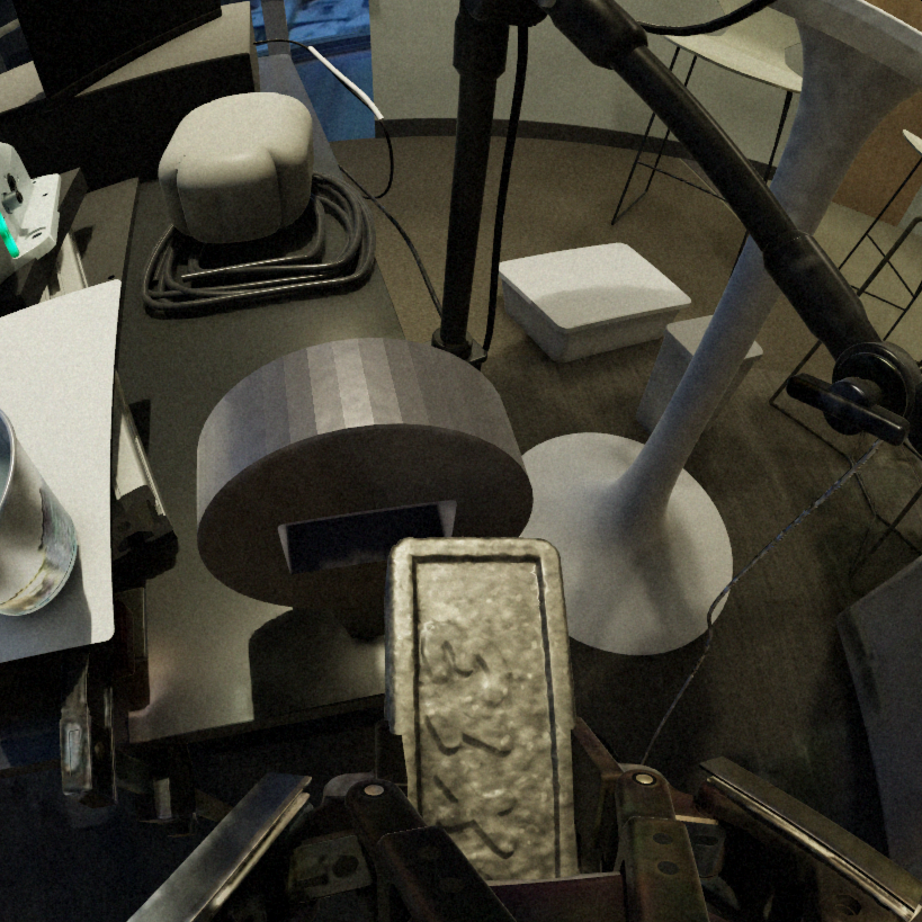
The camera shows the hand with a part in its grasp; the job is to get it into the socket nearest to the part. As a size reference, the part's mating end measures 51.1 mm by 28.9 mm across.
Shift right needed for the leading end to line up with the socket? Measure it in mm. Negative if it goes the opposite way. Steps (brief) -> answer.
Leading end at (468, 552), socket at (368, 538)
Gap along the axis ≈ 11.9 mm
Pushed straight in, it lands at (460, 520)
Its miss has a component of 93.7 px right
Scale that way ≈ 3.17 px/mm
Offset = 93.7 / 3.17 = 29.6 mm
Answer: -29.6
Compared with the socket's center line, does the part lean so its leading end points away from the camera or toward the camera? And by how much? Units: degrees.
4° toward
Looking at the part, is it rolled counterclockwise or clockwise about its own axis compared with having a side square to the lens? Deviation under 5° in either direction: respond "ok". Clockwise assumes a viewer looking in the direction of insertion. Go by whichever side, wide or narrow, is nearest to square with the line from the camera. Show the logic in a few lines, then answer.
Across its leading end, its midline runs from (396, 552) to (537, 554)
Square to the camera, that would run from (396, 557) to (539, 549)
So it's rolled about 10° clockwise
Answer: clockwise
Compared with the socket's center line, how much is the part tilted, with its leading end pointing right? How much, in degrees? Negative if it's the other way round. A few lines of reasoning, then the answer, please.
Leading end at (468, 552)
50 mm back along its center line: (477, 714)
If it were straight, that would be at (503, 708)
The difference has a component of 25.7 px left
At about 3.51 px/mm, that's 25.7 / 3.51 = 7.3 mm
Its rear end leans asin(7.3 / 50) = 8° that way, so its leading end points right
Answer: 8
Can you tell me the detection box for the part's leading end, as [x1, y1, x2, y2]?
[394, 532, 549, 570]
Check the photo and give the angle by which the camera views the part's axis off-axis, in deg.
66
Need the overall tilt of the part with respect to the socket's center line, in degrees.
9
